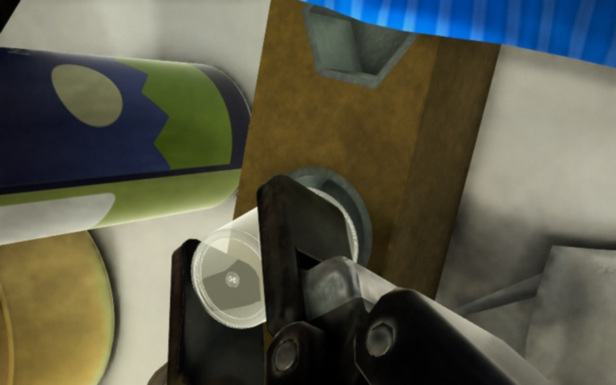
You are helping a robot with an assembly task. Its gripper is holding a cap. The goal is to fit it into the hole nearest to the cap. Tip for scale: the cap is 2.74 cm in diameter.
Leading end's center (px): (307, 242)
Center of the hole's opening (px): (314, 232)
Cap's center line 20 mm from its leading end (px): (264, 263)
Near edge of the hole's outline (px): (361, 219)
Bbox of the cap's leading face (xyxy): [259, 186, 358, 295]
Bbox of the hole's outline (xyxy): [269, 175, 364, 287]
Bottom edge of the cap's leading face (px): (324, 295)
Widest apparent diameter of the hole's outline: 114 px
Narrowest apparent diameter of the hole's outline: 93 px
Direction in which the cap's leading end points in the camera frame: [0.46, -0.16, 0.87]
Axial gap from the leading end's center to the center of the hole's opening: 5 mm

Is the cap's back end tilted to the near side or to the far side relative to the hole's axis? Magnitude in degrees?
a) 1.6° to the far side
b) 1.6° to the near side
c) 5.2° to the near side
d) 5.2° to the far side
c

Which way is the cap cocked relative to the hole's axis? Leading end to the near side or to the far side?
Far side

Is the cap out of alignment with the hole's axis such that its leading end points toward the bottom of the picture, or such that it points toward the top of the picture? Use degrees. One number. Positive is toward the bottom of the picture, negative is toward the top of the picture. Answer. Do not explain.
-5.5

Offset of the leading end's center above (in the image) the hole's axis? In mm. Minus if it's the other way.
-2

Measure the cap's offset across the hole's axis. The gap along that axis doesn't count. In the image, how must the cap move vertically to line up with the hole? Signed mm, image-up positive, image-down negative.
+2 mm
